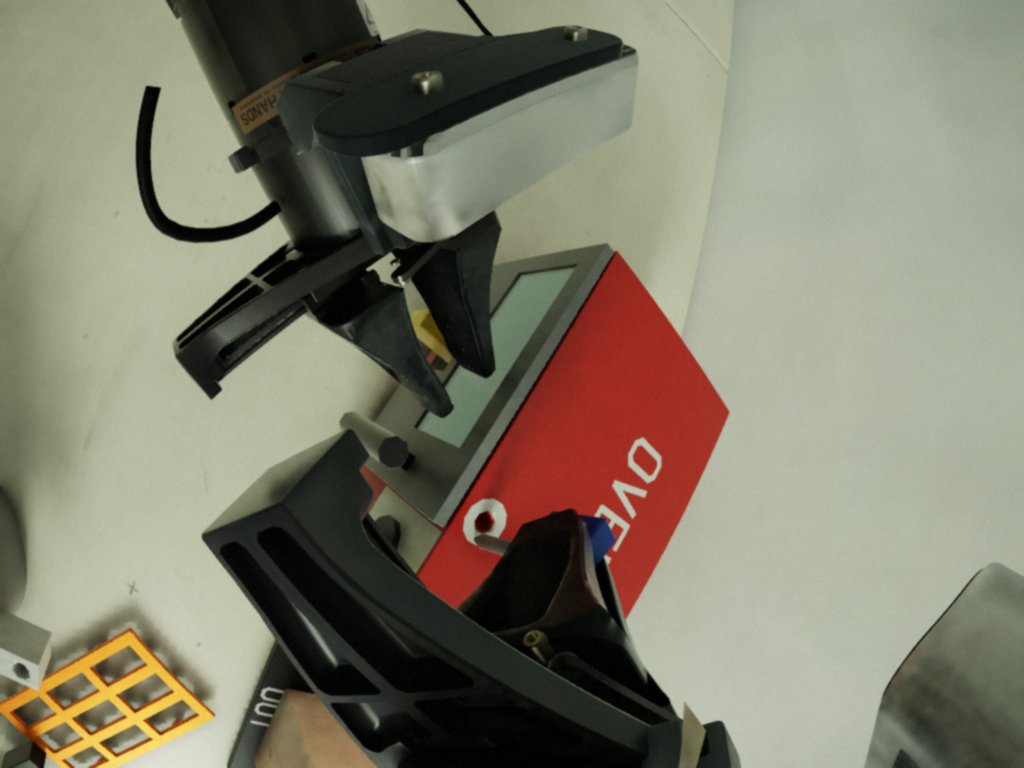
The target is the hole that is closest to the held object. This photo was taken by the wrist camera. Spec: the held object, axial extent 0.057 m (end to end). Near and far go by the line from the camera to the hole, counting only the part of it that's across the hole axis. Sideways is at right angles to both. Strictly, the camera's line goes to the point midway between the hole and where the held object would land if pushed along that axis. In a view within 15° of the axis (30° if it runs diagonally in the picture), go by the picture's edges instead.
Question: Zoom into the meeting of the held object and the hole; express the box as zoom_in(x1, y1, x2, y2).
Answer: zoom_in(420, 490, 520, 590)
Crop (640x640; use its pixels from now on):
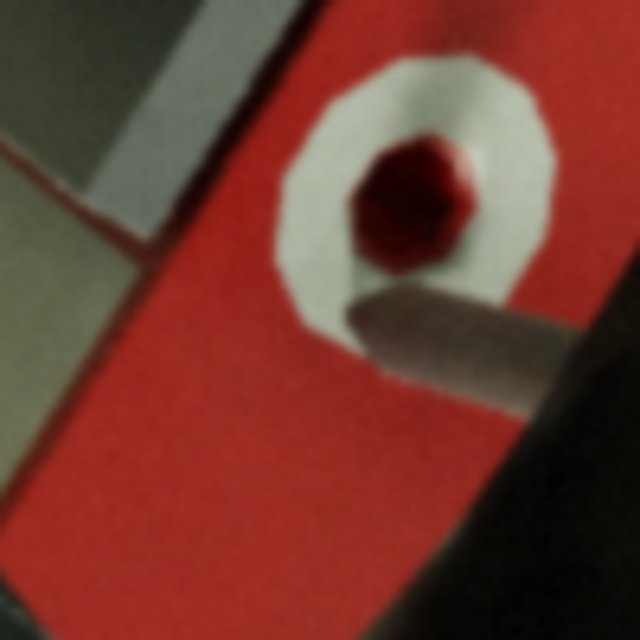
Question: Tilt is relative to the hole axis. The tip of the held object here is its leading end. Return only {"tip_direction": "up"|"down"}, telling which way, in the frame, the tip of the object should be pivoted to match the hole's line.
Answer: {"tip_direction": "up"}
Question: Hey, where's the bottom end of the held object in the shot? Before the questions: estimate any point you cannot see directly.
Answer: x=356, y=314
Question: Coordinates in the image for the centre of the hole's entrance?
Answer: x=418, y=207
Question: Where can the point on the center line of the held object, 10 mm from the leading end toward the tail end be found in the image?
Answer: x=451, y=343
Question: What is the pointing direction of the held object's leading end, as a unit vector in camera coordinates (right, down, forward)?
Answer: [-0.63, 0.09, 0.78]
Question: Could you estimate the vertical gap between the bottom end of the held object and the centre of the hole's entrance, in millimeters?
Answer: 1 mm
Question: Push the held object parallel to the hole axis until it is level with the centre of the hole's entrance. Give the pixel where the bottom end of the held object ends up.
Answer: x=348, y=308
